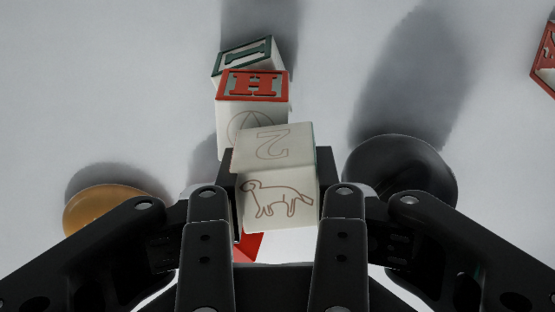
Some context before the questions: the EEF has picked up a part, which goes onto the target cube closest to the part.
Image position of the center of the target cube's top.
(251, 133)
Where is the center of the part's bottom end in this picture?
(279, 154)
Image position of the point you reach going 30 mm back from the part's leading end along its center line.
(278, 199)
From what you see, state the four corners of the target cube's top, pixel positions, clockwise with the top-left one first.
(213, 98), (289, 101), (286, 164), (217, 162)
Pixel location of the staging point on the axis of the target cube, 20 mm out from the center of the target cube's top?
(248, 161)
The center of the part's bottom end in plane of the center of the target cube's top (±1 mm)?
no
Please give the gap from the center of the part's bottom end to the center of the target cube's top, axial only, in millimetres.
4 mm
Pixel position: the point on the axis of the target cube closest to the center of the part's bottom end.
(251, 138)
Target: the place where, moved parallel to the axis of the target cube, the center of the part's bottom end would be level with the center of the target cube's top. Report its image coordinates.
(279, 149)
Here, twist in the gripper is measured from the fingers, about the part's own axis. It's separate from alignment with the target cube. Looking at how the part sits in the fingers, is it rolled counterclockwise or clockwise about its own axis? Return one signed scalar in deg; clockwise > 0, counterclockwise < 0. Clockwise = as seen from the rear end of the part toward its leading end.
-7
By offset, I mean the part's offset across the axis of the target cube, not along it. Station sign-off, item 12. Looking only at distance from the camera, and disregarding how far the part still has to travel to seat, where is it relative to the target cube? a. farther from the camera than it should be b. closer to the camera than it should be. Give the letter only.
a
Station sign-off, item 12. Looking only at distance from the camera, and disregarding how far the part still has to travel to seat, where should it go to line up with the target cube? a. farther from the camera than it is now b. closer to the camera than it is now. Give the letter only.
b
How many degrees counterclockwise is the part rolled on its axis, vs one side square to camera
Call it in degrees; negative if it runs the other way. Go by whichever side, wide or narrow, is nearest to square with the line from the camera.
+10
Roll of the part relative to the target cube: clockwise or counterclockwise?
counterclockwise
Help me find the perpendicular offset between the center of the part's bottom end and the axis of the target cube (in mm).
14 mm
